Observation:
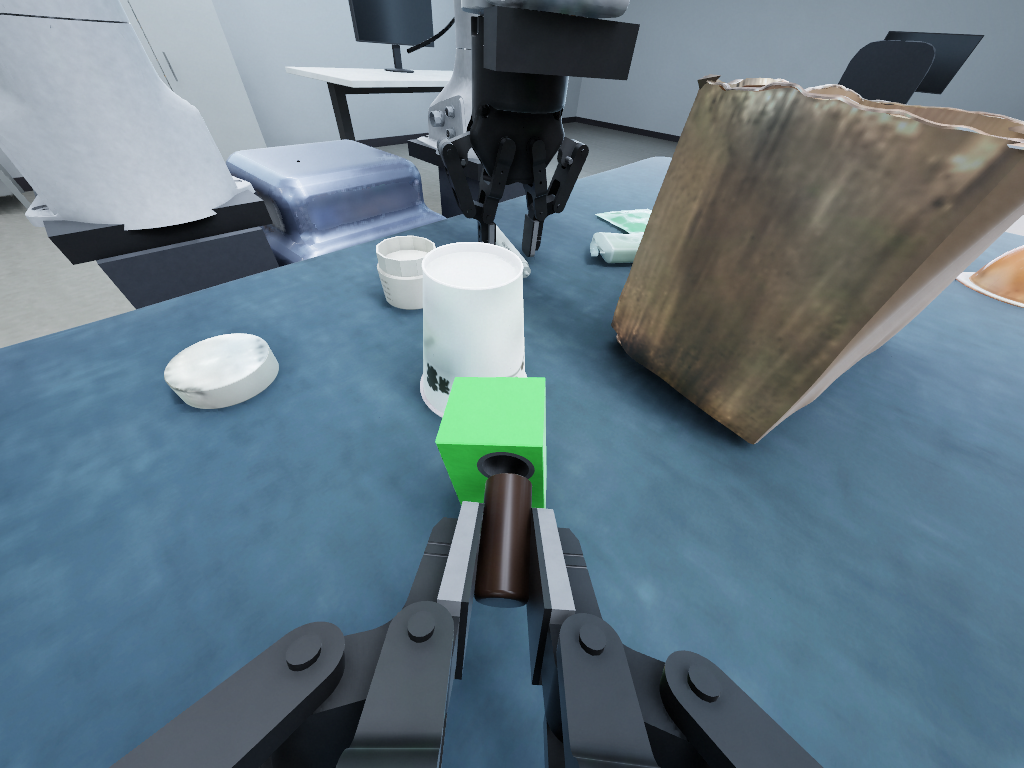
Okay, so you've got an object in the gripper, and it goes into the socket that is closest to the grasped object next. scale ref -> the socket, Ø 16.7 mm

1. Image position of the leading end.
[508, 484]
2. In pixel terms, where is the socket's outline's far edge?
[504, 480]
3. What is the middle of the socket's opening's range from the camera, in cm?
12.3 cm
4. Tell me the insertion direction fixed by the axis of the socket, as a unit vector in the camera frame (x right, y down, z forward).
[0.09, -0.70, 0.70]
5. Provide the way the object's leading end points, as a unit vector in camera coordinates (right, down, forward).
[0.06, -0.72, 0.69]
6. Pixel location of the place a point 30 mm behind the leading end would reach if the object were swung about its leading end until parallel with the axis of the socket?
[498, 584]
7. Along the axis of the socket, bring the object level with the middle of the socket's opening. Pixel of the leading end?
[510, 466]
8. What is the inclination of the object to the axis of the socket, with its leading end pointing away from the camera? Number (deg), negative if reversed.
-1
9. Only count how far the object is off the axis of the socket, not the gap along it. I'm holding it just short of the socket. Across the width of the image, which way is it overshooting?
To the right.
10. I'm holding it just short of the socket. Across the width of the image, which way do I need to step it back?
To the left.
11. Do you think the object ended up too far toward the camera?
Yes
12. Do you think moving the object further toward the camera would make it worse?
Yes
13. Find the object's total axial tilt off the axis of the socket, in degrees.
3 degrees
